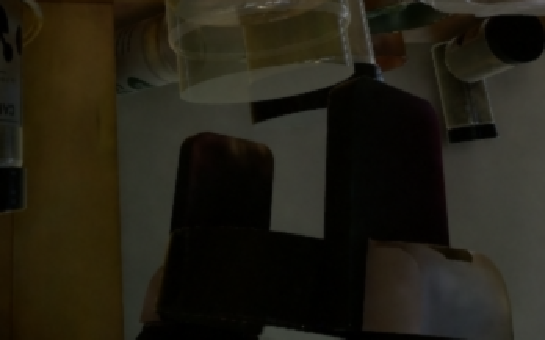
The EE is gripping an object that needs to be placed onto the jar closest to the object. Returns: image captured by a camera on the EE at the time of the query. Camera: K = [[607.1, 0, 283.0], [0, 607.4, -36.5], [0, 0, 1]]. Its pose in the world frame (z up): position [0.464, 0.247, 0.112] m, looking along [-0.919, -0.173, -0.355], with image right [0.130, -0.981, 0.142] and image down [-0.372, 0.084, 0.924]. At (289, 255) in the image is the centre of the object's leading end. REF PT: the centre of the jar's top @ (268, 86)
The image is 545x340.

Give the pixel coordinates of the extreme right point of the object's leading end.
(412, 273)
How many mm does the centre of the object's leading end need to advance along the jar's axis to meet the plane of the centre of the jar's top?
33.5 mm
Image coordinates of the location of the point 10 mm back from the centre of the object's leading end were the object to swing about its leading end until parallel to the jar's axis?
(298, 317)
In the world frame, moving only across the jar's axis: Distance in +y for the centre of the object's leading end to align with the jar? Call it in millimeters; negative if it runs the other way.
-2.0
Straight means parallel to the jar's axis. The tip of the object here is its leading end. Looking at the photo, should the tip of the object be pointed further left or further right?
It should be pointed further left.
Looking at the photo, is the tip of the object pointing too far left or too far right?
It's pointing too far right.
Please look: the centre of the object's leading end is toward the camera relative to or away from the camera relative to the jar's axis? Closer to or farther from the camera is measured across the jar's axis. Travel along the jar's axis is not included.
Toward
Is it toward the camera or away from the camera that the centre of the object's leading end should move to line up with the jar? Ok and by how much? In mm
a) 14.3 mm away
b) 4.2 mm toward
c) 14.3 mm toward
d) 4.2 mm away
a
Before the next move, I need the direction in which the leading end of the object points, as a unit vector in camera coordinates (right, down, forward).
[0.14, -0.82, 0.55]
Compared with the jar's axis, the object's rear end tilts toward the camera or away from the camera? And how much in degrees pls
Toward, 13°
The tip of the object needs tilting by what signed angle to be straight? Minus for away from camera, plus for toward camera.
+13°
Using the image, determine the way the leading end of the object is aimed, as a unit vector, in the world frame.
[-0.18, -0.30, -0.94]
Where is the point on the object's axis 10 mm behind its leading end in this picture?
(282, 317)
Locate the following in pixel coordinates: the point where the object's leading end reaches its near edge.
(295, 233)
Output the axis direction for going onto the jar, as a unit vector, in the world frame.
[0.00, 0.00, -1.00]
